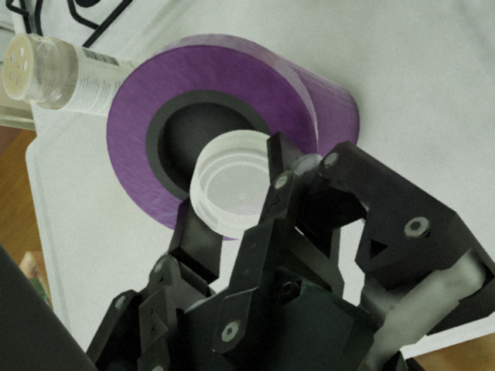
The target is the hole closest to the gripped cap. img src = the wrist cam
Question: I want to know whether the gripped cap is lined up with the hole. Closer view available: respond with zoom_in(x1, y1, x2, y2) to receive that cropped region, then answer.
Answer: zoom_in(90, 40, 370, 320)
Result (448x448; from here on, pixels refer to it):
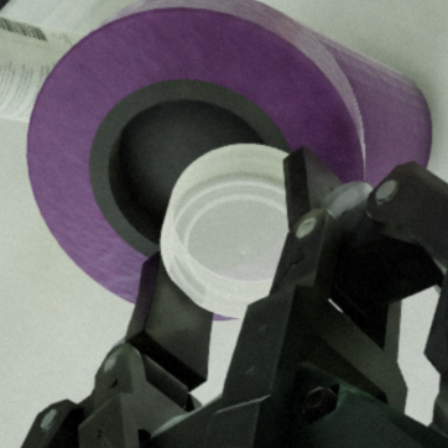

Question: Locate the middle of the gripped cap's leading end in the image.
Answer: (248, 217)

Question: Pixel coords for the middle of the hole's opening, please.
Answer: (192, 181)

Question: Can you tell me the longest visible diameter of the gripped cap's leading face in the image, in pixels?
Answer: 160 px

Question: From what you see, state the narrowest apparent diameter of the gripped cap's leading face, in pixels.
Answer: 139 px

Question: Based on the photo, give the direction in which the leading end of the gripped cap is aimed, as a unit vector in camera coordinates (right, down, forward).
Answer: [0.05, -0.50, 0.86]

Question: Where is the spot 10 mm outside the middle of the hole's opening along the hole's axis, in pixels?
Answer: (184, 197)

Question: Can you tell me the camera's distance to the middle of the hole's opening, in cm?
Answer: 21.9 cm

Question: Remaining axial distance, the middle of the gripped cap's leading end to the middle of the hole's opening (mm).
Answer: 6 mm

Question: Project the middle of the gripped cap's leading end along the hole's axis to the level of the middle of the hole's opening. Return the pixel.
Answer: (251, 208)

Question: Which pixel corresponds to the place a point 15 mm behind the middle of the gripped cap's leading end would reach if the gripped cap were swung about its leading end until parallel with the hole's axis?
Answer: (241, 244)

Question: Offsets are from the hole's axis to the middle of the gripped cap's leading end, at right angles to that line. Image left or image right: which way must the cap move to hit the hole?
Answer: Image left

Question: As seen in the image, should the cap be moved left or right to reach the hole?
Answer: Left

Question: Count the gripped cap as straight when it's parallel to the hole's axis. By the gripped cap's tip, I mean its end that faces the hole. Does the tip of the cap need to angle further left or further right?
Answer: Further right

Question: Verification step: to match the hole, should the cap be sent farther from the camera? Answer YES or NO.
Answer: NO
